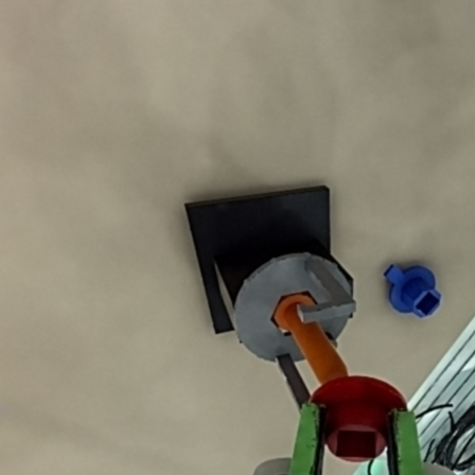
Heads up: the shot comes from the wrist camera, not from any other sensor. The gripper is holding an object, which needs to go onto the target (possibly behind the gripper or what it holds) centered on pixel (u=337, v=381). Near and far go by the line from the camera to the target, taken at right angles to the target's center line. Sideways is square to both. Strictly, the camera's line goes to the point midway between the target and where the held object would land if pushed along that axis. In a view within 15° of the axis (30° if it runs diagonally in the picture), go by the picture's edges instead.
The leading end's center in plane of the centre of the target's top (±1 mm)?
no

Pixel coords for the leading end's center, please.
(357, 413)

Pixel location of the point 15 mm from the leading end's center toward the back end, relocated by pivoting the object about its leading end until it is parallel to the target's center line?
(373, 440)

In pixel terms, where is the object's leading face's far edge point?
(372, 444)

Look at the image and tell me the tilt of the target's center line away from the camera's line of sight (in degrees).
45.9 degrees

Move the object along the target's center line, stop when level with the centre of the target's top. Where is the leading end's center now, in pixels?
(337, 381)

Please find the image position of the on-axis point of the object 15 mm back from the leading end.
(356, 442)
